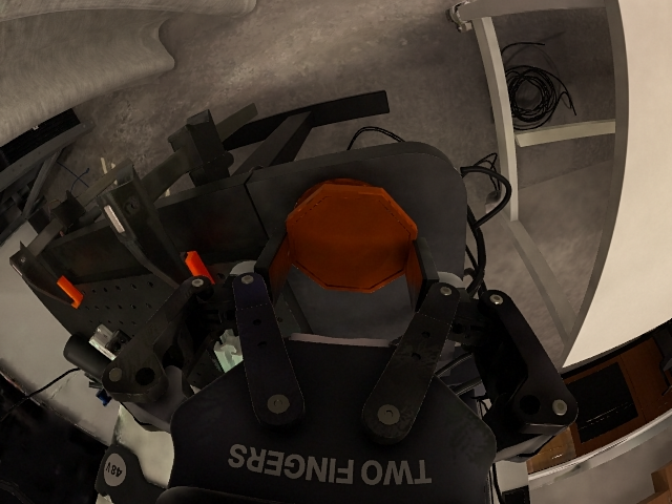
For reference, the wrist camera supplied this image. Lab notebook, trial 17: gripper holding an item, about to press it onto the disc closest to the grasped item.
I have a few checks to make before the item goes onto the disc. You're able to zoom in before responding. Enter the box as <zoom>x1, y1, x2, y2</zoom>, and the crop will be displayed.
<zoom>240, 110, 460, 330</zoom>
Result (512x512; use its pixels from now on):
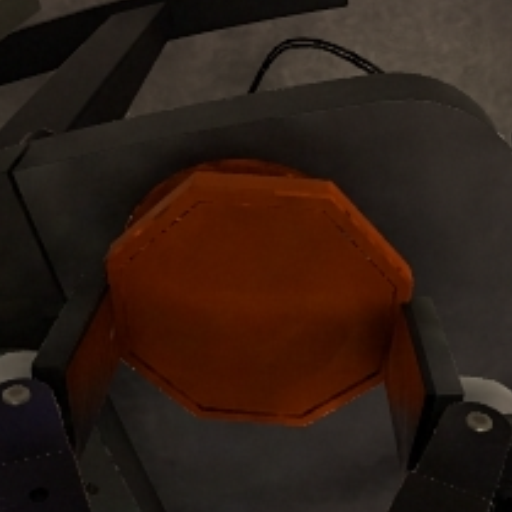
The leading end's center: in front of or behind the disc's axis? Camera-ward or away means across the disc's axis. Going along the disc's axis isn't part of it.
In front
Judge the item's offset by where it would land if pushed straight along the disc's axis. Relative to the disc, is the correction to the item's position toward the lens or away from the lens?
Away from the lens
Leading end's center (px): [257, 303]
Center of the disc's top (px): [242, 280]
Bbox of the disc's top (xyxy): [117, 167, 368, 374]
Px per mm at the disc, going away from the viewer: 3.1
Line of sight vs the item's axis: 37°
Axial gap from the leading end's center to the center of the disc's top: 25.2 mm
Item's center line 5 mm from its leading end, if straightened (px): [256, 317]
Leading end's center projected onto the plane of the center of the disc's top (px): [261, 242]
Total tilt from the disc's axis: 1°
